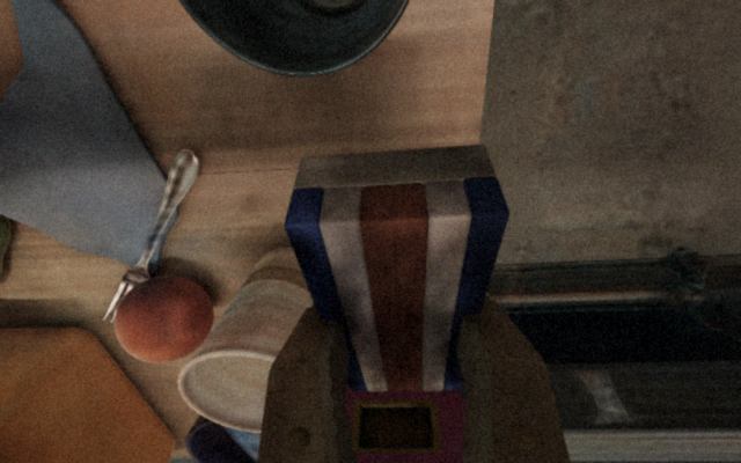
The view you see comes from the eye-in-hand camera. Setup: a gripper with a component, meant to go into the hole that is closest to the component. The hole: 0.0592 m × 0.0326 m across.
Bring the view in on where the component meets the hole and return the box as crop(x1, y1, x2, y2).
crop(190, 60, 590, 460)
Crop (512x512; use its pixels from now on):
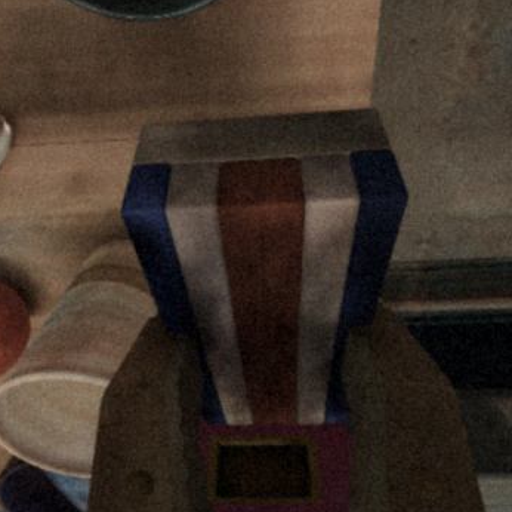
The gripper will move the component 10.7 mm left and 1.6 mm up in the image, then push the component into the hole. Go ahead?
Yes. It's already straight, so go ahead.
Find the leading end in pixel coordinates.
[273, 387]
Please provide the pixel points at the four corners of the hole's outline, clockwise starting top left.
[217, 441], [306, 439], [312, 497], [215, 497]
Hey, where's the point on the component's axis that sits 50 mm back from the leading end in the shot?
[269, 328]
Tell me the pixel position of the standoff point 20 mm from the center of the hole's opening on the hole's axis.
[261, 458]
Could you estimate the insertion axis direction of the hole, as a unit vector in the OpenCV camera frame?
[0.10, 0.68, 0.73]
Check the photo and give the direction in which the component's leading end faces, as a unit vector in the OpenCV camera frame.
[0.09, 0.68, 0.73]
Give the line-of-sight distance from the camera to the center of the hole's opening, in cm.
32.6 cm
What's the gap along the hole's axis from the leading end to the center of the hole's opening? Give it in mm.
Unclear from nearly end-on: about 121 to 154 mm. A side view would settle it.
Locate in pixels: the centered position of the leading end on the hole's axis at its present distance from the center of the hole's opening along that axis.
[248, 384]
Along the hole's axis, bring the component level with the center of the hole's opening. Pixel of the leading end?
[279, 470]
